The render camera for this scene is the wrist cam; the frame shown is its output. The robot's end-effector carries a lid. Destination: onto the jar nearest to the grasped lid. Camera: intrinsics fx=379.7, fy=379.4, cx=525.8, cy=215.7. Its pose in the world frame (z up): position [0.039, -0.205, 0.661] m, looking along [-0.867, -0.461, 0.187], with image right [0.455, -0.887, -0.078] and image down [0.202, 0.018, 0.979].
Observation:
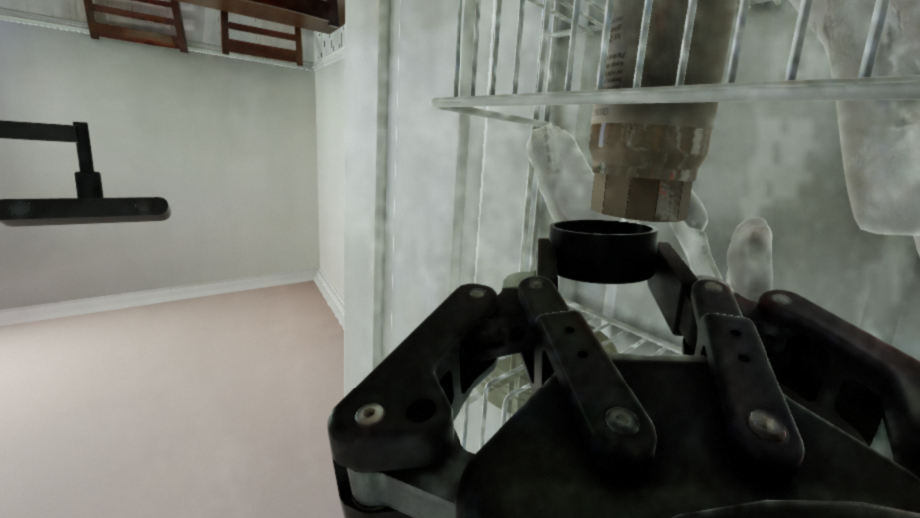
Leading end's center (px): (602, 226)
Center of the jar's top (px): (636, 213)
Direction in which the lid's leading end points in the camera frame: [0.01, -0.99, -0.12]
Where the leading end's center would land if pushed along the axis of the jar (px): (604, 210)
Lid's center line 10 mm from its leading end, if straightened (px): (599, 249)
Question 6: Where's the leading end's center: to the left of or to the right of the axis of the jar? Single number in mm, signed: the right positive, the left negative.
-13
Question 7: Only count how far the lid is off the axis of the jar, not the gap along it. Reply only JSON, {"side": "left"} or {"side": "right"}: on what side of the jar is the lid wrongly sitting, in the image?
{"side": "left"}
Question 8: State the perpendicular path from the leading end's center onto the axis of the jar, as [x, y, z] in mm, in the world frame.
[5.9, -12.7, 0.0]
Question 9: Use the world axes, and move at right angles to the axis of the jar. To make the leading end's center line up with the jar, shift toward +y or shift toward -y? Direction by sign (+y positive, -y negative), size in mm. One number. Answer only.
-13
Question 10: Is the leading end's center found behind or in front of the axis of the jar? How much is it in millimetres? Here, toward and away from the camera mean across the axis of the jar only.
Hard to tell from this view: somewhere between 12 mm in front and 0 mm. I'd look again from closer, or from another side.
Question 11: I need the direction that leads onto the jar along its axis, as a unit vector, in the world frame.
[0.00, 0.00, -1.00]
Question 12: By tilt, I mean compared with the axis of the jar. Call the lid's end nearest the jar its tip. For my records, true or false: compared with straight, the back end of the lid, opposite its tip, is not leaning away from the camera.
True
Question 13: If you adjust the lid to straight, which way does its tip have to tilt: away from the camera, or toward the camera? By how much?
Toward the camera, 3.0 degrees
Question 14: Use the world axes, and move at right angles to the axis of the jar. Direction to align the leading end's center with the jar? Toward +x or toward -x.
+x
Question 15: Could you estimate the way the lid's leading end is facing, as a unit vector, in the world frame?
[-0.09, 0.03, -1.00]
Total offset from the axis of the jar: 14 mm
